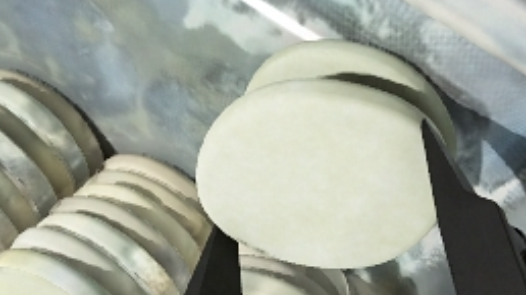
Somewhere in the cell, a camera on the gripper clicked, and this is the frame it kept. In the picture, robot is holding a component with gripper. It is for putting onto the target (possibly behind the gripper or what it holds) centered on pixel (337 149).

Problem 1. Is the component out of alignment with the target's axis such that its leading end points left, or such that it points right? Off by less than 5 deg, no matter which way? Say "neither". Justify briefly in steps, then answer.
Leading end at x=323, y=174
10 mm back along its center line: x=321, y=198
If it were straight, that would be at x=311, y=196
The difference has a component of 9.1 px right
At about 3.45 px/mm, that's 9.1 / 3.45 = 2.6 mm
Its tail end leans asin(2.6 / 10) = 15° that way, so its leading end points left
Answer: Left
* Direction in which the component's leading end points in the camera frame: [0.06, -0.55, 0.83]
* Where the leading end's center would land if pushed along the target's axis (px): x=337, y=145
